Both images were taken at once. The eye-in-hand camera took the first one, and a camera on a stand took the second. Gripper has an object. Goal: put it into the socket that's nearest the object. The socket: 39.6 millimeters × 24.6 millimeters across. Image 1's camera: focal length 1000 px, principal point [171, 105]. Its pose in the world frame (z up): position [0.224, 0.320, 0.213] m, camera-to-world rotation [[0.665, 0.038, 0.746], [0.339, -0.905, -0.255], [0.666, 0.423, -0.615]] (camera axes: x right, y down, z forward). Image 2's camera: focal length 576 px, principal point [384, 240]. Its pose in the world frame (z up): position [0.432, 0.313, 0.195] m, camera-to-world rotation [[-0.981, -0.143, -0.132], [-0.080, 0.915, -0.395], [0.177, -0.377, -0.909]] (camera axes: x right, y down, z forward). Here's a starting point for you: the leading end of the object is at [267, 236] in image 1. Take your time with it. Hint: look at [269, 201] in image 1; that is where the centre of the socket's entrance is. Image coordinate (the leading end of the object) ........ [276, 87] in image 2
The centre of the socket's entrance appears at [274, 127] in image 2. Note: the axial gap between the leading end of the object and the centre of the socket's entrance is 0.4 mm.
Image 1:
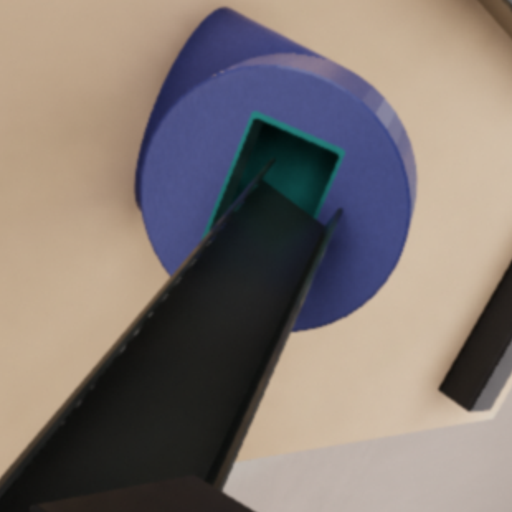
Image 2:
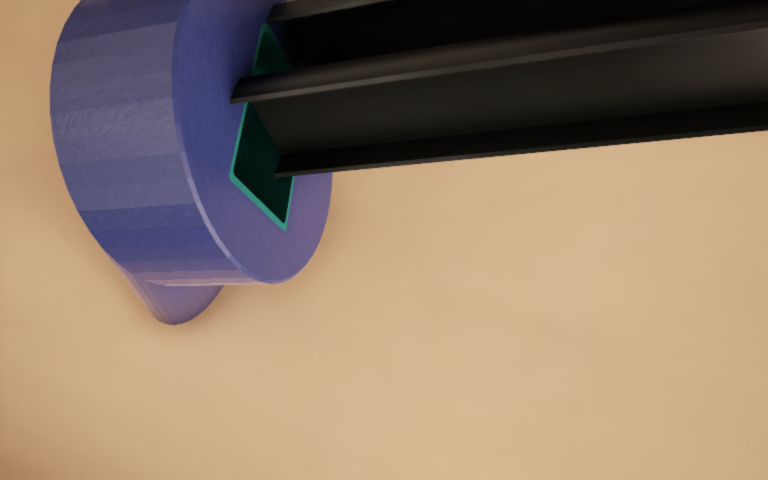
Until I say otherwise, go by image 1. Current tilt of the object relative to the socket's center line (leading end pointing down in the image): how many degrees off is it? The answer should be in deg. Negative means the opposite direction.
0
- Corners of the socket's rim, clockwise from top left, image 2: [264, 25], [306, 92], [284, 224], [232, 173]
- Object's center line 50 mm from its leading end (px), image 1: [225, 301]
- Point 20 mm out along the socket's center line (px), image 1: [253, 221]
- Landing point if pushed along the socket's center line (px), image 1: [267, 236]
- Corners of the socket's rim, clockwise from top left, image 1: [254, 117], [340, 154], [284, 284], [202, 246]
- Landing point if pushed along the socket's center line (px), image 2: [274, 87]
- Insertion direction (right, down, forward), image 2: [-0.96, 0.04, 0.29]
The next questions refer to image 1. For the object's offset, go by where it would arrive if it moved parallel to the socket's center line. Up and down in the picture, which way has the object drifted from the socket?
Down
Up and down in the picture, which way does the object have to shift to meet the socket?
Up
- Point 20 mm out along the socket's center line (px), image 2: [353, 118]
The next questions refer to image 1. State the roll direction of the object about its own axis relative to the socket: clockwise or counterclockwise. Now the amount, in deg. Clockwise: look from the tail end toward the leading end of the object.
Clockwise, 14°
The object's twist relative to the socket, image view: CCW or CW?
CW
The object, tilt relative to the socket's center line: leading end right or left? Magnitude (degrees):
Left, 1°
